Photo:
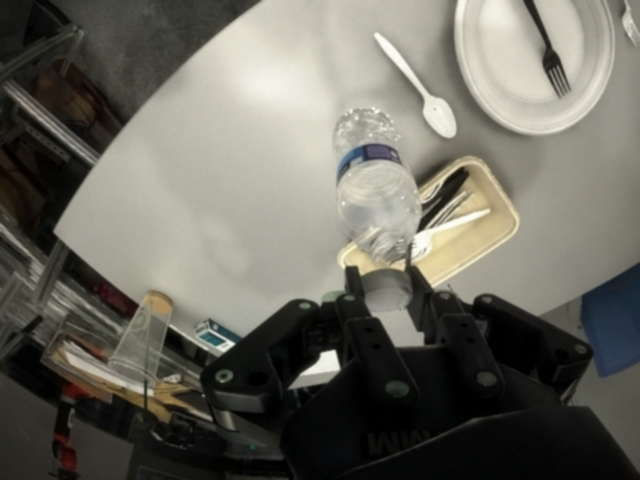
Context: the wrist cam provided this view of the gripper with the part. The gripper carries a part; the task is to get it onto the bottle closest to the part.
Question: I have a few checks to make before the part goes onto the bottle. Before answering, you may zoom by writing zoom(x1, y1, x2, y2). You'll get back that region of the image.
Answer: zoom(310, 220, 410, 320)
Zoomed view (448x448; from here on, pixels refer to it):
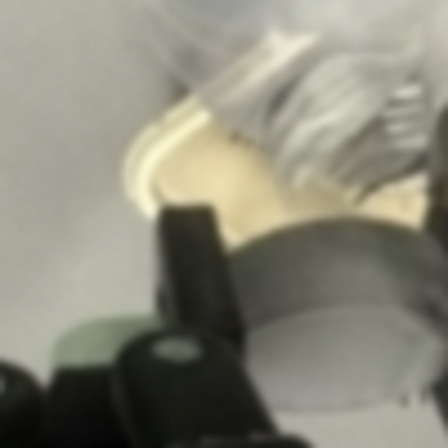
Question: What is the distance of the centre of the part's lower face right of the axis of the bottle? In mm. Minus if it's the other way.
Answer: -5.9
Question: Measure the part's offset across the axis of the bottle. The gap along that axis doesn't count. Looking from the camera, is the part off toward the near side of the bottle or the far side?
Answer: Near side
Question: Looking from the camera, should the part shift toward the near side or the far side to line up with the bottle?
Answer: Far side
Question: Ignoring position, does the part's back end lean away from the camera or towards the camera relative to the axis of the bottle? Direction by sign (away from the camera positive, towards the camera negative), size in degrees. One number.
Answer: 11
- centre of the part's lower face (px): x=328, y=276
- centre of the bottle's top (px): x=357, y=170
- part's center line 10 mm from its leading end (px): x=336, y=351
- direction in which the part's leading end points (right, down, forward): [0.01, -0.80, 0.60]
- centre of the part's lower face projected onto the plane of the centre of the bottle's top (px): x=308, y=145
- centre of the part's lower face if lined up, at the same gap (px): x=381, y=301
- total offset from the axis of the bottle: 8.7 mm
